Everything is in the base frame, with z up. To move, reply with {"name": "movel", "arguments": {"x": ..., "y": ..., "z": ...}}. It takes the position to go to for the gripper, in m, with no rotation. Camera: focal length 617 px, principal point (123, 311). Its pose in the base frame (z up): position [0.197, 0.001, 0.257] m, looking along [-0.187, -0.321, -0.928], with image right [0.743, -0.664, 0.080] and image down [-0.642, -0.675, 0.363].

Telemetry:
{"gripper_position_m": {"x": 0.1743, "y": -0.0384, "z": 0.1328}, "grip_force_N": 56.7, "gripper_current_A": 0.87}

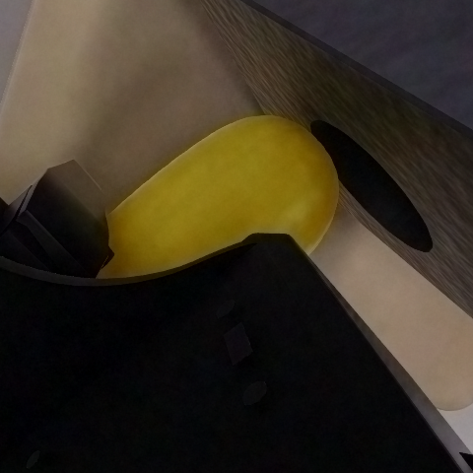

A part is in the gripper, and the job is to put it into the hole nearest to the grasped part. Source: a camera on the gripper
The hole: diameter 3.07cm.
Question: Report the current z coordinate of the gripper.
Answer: 0.1328
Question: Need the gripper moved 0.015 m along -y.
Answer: {"name": "movel", "arguments": {"x": 0.1743, "y": -0.0534, "z": 0.1328}}
